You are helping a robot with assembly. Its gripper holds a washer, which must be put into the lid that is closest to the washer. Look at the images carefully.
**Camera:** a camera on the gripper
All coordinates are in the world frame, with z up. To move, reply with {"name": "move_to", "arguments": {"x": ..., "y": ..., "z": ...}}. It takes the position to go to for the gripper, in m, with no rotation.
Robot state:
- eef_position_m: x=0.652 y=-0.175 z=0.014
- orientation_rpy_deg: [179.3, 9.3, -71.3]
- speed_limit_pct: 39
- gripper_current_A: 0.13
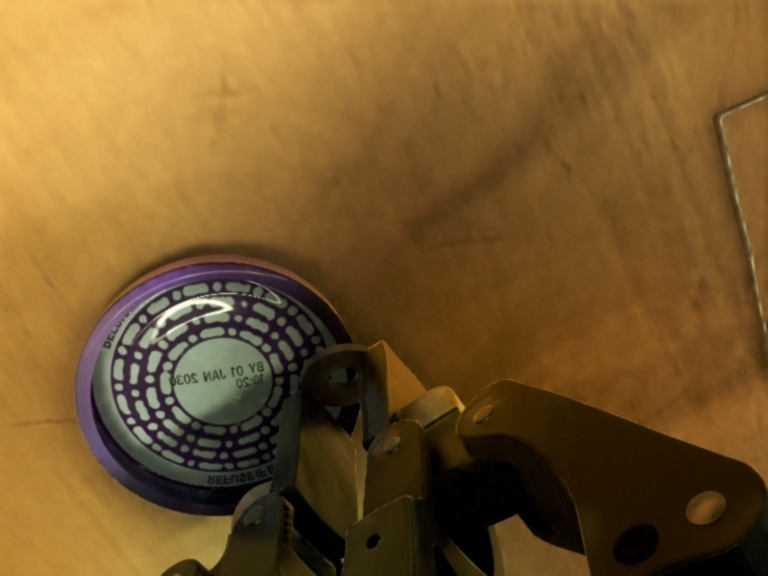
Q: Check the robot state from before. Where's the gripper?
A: x=0.652 y=-0.175 z=0.014
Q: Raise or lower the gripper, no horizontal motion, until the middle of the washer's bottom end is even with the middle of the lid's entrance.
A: {"name": "move_to", "arguments": {"x": 0.652, "y": -0.175, "z": 0.010}}
